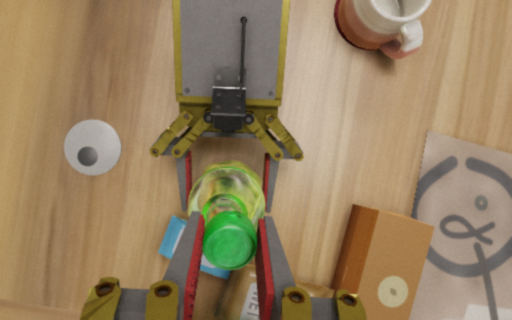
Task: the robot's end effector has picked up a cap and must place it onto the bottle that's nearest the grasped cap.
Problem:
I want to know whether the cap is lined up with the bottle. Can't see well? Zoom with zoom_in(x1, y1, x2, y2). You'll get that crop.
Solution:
zoom_in(180, 190, 280, 290)
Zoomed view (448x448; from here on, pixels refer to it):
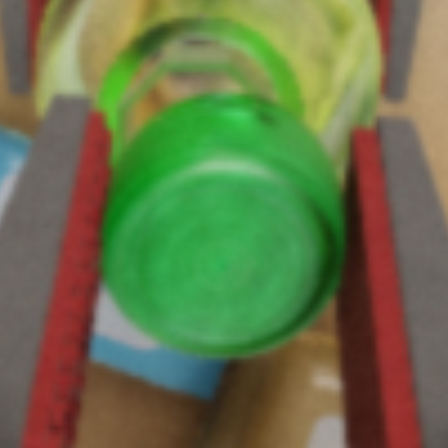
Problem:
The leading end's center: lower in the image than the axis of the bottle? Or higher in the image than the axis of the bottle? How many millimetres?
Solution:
lower, 0.8 mm
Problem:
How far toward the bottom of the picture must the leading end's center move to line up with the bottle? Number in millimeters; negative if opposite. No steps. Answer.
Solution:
-0.8
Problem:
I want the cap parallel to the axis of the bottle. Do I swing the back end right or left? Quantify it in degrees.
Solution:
0 degrees
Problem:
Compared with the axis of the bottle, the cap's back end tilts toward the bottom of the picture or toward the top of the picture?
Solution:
down
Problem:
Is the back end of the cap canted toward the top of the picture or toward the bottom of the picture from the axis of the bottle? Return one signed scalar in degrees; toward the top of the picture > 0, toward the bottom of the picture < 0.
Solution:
-18
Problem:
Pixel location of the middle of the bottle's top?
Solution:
(196, 138)
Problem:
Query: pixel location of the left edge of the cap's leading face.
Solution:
(115, 189)
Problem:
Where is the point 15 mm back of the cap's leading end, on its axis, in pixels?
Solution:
(223, 255)
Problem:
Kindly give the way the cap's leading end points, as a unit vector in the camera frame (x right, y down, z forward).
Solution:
[-0.06, -0.34, 0.94]
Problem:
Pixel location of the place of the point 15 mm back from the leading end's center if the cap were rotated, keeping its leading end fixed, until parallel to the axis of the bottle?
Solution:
(222, 218)
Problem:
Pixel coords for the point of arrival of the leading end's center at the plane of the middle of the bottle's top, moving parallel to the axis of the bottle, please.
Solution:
(229, 143)
